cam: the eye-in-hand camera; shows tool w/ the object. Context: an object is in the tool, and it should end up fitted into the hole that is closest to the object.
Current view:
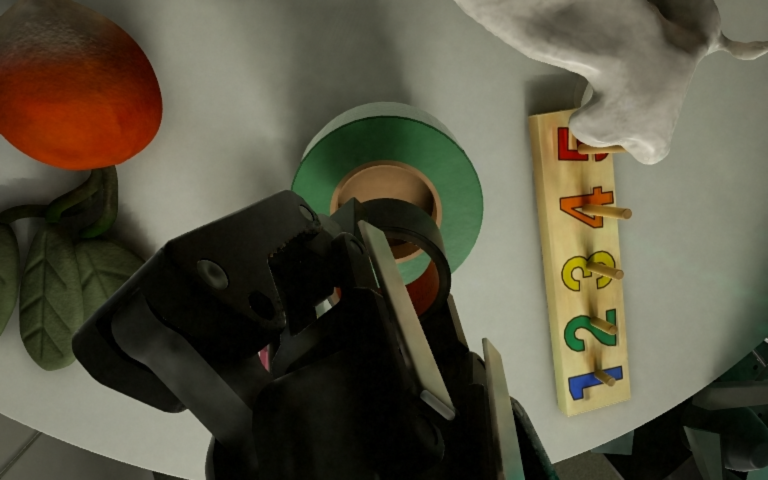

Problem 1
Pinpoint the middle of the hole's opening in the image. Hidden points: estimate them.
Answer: [386, 214]
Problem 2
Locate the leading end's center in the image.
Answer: [386, 249]
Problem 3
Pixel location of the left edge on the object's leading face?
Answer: [328, 251]
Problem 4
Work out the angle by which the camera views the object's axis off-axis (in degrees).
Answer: 29.6°
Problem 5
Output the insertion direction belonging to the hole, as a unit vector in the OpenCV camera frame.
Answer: [-0.01, -0.41, 0.91]
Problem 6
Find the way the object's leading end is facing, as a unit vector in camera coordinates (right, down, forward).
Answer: [-0.01, -0.48, 0.88]
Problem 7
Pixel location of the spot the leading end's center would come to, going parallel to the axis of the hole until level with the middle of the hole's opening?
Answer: [385, 220]
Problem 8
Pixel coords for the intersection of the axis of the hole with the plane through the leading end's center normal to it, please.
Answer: [387, 243]
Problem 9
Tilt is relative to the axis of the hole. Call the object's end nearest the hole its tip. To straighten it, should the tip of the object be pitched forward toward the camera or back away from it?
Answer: The tip should be pitched back away from the camera.
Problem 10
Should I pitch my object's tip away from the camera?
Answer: Yes.
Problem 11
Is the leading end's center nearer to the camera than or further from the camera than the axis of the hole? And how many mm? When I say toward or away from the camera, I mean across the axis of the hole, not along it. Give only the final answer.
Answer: further, 3 mm
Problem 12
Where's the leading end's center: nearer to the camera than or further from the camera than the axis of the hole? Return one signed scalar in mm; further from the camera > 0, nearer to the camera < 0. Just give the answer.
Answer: 3
